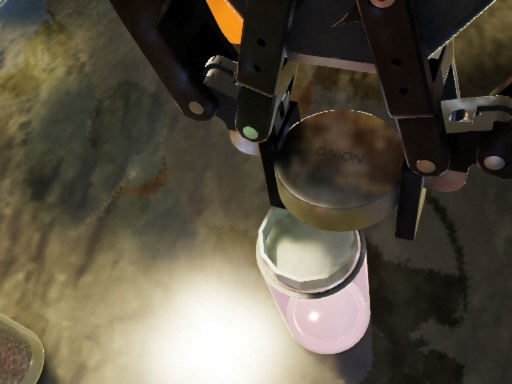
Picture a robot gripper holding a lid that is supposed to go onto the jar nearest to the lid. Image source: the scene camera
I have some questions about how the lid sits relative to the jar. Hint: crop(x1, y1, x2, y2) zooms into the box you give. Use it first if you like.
crop(202, 60, 512, 370)
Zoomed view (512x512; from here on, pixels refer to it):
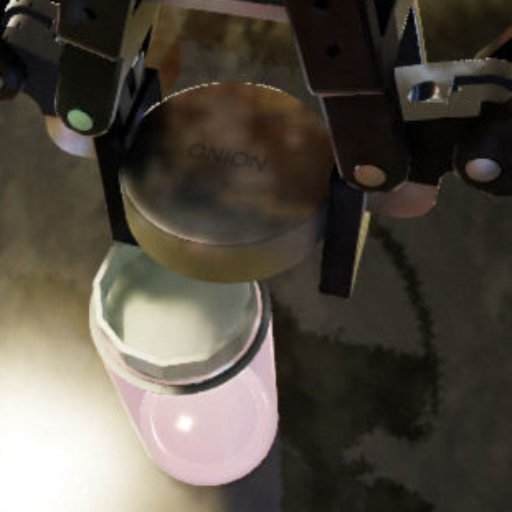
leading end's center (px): (228, 197)
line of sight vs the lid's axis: 38°
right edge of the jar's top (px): (255, 274)
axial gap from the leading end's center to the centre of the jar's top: 23.2 mm

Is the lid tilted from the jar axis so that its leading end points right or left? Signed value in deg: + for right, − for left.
-3

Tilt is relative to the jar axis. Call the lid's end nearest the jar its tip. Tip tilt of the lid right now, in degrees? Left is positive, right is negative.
+3°

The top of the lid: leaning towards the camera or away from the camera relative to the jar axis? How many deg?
away, 6°

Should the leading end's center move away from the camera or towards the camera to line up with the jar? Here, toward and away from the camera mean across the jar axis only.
towards

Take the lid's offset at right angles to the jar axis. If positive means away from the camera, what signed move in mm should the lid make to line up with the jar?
-6.9 mm
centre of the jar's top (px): (173, 288)

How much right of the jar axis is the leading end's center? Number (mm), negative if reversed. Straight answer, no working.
15.3
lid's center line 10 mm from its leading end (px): (226, 166)
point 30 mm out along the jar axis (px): (156, 222)
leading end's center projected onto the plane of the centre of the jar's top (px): (234, 250)
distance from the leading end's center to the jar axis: 16.8 mm
